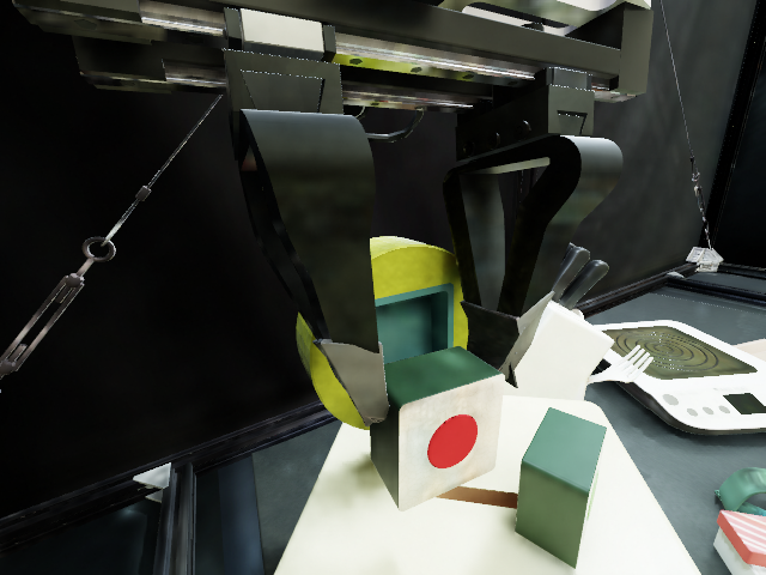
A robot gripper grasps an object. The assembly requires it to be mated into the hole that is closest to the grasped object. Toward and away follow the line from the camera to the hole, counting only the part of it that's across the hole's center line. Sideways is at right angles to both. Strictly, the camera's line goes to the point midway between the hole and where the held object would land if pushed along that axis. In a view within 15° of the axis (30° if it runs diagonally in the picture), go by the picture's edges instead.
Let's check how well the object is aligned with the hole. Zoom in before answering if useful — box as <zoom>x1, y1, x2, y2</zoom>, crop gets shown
<zoom>190, 150, 500, 460</zoom>
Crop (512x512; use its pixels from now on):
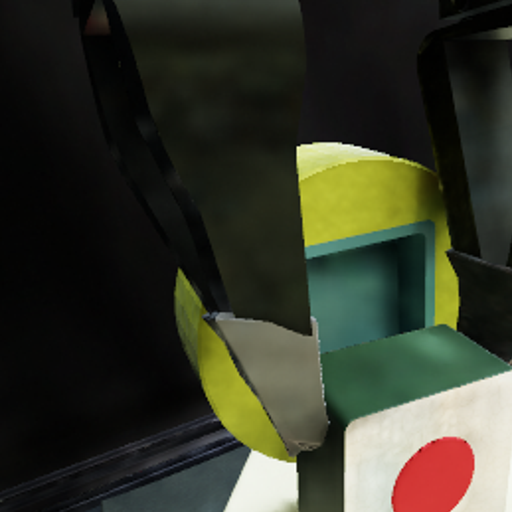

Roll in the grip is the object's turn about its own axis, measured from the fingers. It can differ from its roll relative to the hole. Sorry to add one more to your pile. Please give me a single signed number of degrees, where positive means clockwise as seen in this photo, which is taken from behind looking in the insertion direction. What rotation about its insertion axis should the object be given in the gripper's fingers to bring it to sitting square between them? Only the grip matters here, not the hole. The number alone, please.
-2

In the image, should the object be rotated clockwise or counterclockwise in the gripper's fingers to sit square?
counterclockwise

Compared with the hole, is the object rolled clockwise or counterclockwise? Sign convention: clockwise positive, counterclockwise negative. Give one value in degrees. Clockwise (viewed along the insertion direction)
3

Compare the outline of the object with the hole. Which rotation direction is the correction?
Counterclockwise
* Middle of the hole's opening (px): (361, 320)
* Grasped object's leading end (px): (373, 415)
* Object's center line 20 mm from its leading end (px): (430, 477)
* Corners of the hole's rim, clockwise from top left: (282, 264), (425, 231), (425, 365), (295, 411)
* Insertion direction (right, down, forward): [-0.43, -0.26, 0.86]
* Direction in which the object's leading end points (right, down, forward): [-0.43, -0.25, 0.87]
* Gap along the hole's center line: 2.2 cm
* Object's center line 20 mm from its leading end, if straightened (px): (430, 477)
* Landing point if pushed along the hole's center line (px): (328, 367)
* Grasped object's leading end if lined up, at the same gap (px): (411, 361)
